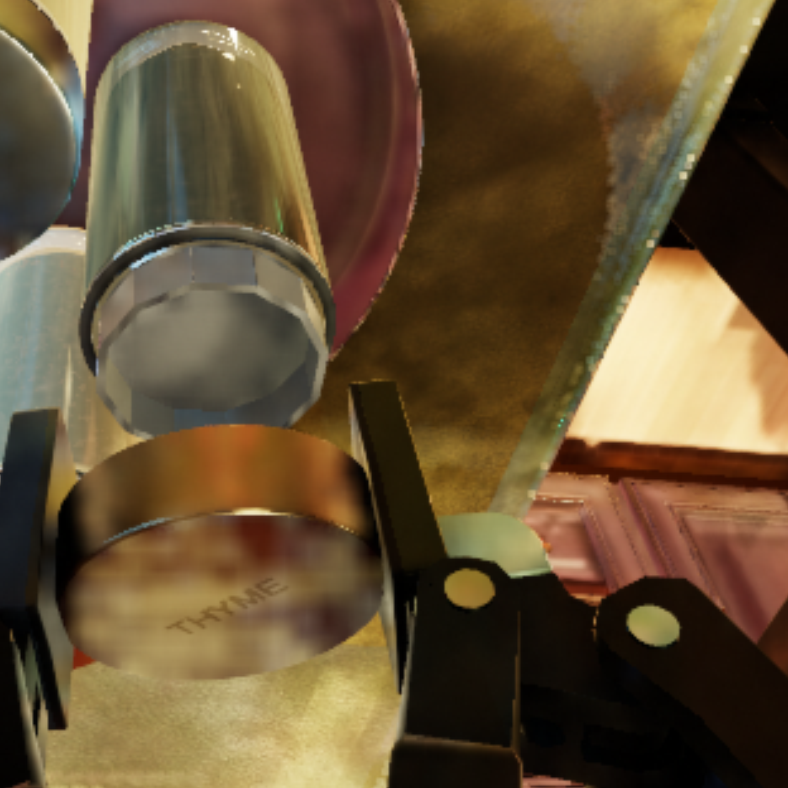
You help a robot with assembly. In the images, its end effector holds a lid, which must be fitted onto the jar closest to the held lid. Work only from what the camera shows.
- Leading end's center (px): (218, 519)
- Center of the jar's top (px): (212, 373)
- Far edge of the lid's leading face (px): (224, 597)
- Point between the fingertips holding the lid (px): (215, 442)
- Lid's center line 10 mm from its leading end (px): (224, 586)
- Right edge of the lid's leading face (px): (375, 503)
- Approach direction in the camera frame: [-0.11, -0.58, 0.81]
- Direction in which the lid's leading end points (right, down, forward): [-0.12, -0.70, 0.71]
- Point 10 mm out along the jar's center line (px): (215, 417)
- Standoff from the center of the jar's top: 32.2 mm
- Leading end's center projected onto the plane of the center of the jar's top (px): (207, 362)
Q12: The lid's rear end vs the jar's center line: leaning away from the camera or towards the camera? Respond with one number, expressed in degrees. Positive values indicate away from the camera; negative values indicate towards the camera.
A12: 9
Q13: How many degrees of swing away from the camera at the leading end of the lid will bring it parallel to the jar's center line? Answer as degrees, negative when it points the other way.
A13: 9
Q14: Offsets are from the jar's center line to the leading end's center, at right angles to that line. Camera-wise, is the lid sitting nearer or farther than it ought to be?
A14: nearer
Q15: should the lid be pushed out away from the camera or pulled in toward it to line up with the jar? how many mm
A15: pushed out away from the camera, 2.4 mm
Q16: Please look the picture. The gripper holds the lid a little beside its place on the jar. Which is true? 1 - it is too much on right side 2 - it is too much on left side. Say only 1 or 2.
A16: 2
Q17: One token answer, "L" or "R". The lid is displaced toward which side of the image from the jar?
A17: L
